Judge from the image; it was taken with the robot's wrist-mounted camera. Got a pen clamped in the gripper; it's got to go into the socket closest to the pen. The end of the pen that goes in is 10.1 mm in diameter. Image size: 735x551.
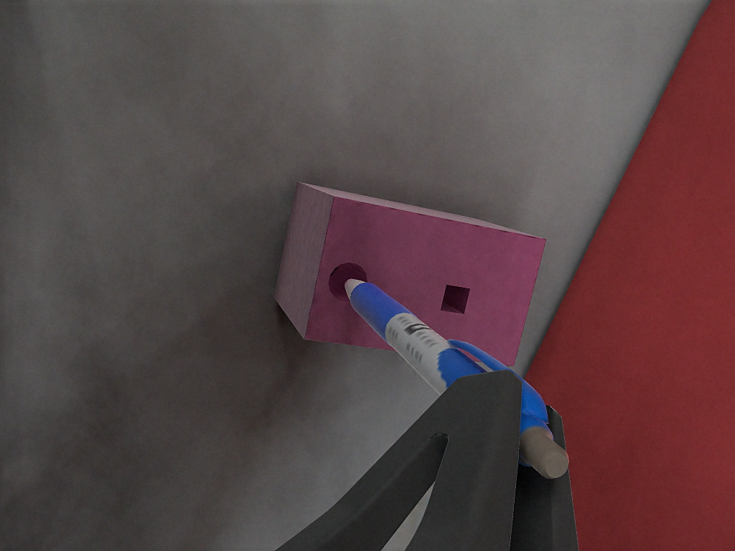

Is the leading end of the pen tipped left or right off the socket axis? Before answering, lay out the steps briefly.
Leading end at (350, 284)
50 mm back along its center line: (392, 320)
If it were straight, that would be at (400, 324)
The difference has a component of 8.2 px left
At about 3.47 px/mm, that's 8.2 / 3.47 = 2.4 mm
Its tail end leans asin(2.4 / 50) = 3° that way, so its leading end points right
Answer: right
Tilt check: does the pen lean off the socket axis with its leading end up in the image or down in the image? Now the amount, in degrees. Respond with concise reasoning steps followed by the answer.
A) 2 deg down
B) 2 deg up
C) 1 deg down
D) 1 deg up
Leading end at (350, 284)
50 mm back along its center line: (392, 320)
If it were straight, that would be at (400, 324)
The difference has a component of 4.9 px up in the image
At about 3.53 px/mm, that's 4.9 / 3.53 = 1.4 mm
Its tail end leans asin(1.4 / 50) = 2° that way, so its leading end points down in the image
Answer: A
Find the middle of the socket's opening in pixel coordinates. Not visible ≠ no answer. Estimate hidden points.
(348, 282)
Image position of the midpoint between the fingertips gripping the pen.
(510, 394)
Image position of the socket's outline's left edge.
(328, 283)
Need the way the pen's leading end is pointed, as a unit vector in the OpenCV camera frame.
[-0.25, -0.18, 0.95]
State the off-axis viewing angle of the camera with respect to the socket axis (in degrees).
20 deg
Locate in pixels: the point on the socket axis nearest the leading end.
(350, 284)
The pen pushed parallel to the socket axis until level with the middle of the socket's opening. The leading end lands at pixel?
(347, 282)
